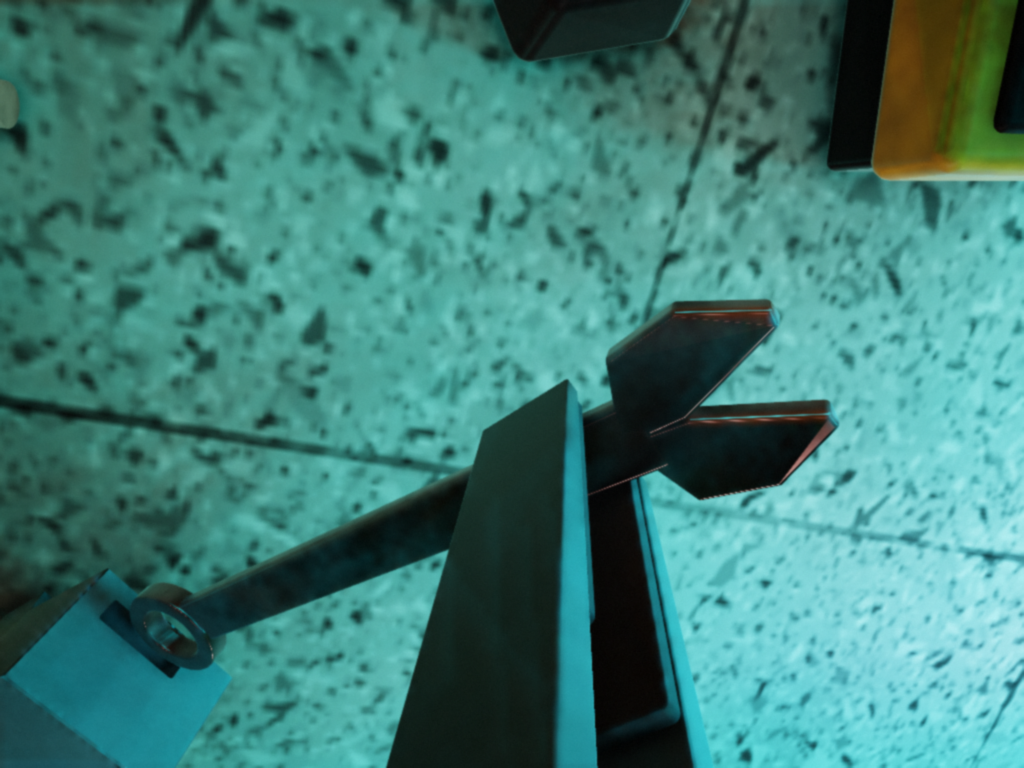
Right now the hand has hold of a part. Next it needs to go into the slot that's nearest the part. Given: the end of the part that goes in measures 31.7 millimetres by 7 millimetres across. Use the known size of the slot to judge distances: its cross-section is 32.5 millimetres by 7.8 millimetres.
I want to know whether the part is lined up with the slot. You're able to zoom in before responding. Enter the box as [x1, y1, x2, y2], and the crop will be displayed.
[30, 358, 440, 768]
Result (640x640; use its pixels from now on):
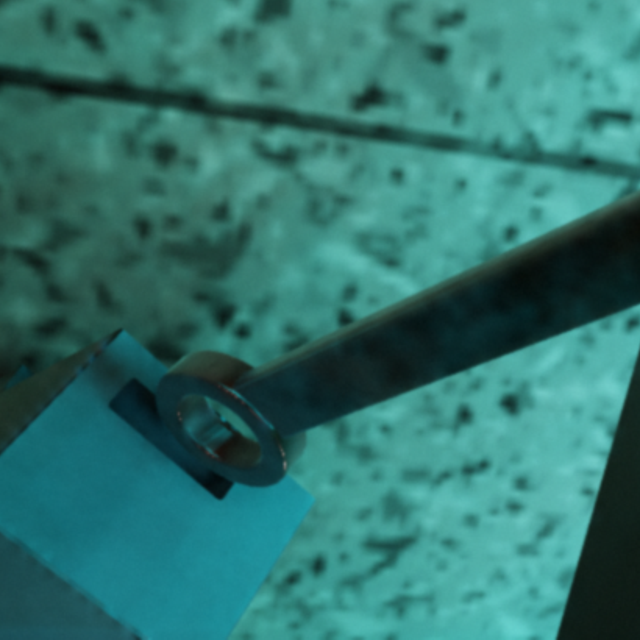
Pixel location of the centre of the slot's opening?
(177, 439)
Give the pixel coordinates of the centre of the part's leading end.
(194, 435)
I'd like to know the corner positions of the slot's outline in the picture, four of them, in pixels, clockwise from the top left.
(133, 376), (243, 471), (220, 502), (106, 405)
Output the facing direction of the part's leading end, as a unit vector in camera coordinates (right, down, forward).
[-0.76, 0.40, 0.51]
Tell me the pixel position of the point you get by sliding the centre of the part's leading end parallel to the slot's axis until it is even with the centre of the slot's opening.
(177, 442)
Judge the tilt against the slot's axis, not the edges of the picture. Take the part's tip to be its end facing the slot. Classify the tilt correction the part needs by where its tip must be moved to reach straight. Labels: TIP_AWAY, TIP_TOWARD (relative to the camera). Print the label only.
TIP_TOWARD
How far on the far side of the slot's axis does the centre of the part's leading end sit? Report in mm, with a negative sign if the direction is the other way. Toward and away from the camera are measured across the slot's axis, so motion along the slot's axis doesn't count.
0
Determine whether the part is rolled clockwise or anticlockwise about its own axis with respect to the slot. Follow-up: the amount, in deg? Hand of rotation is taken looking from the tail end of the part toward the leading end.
Clockwise, 5.5 degrees
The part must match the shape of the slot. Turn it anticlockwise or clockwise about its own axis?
Anticlockwise
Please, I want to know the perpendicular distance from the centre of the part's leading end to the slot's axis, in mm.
1 mm
